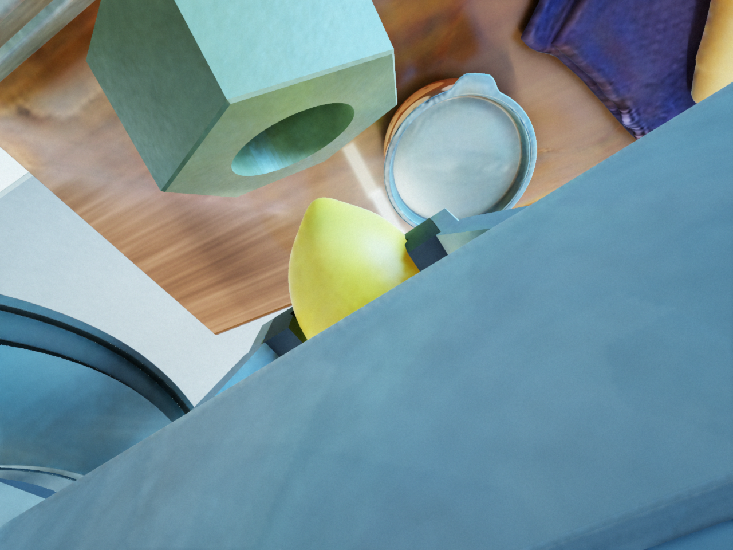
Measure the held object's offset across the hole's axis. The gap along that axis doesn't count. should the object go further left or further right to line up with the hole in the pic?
further right
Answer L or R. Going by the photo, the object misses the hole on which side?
L
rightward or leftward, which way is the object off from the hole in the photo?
leftward
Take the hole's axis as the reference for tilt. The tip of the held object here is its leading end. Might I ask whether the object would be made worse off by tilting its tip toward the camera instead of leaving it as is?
No
